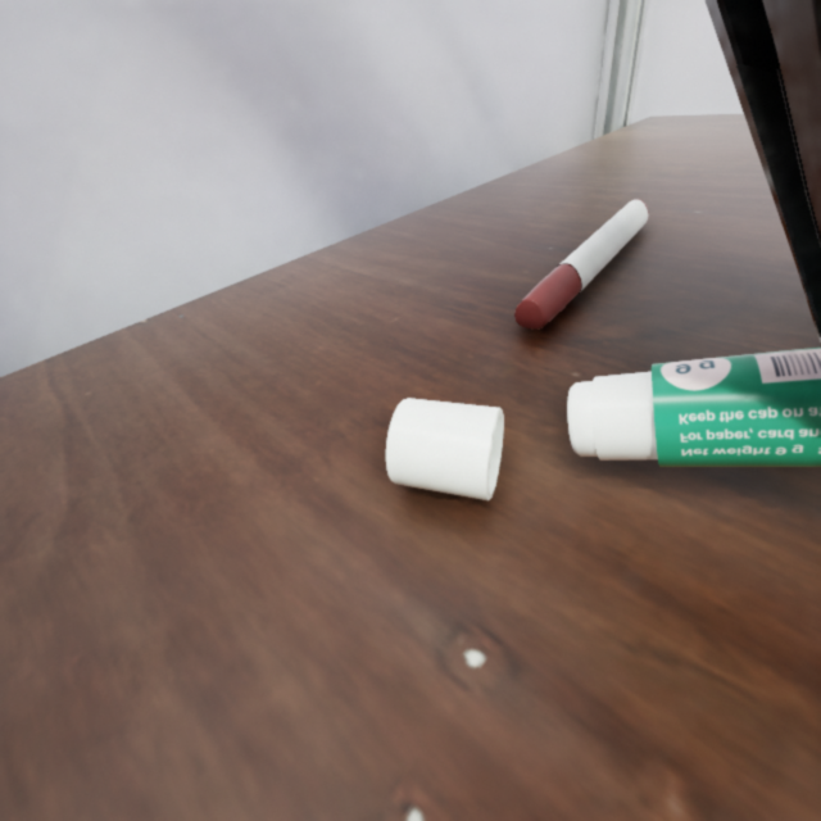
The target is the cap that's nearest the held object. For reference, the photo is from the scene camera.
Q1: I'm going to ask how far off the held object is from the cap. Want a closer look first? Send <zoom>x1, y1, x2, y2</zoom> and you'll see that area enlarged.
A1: <zoom>350, 120, 820, 590</zoom>
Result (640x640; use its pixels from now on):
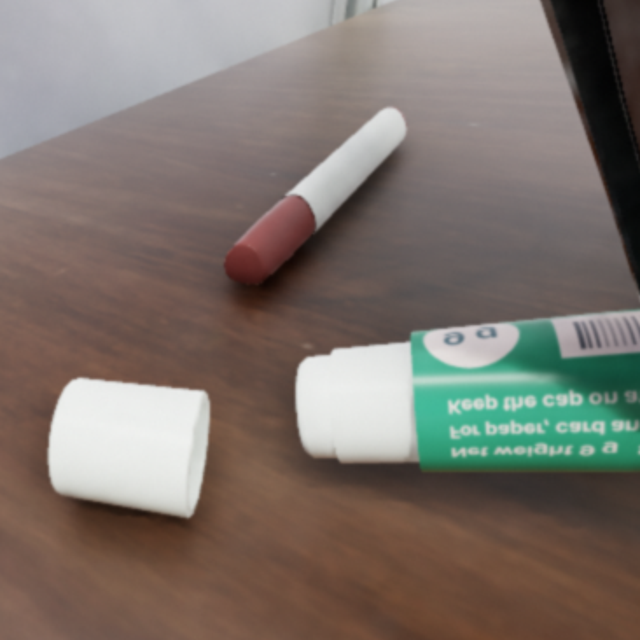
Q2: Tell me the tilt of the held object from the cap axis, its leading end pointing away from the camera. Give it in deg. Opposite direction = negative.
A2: +12
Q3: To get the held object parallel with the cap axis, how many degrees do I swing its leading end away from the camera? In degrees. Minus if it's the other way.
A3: -12
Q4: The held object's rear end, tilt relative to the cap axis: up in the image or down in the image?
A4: up
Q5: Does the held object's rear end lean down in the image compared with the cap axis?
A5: no
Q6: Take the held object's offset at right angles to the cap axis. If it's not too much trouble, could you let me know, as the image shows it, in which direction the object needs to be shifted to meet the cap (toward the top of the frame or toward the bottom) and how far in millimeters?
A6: Toward the bottom of the frame, 9.1 mm
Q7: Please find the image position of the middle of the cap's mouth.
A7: (199, 454)
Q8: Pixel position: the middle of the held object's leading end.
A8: (305, 407)
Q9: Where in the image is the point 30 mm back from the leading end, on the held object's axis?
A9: (557, 394)
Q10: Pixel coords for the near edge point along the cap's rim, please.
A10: (191, 456)
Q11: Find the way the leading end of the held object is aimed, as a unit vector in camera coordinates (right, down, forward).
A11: [-0.86, 0.06, 0.50]
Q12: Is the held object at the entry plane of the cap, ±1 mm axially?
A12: no
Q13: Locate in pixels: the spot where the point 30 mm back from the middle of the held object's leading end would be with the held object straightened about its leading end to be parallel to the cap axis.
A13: (543, 434)
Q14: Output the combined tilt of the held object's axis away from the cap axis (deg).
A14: 16°
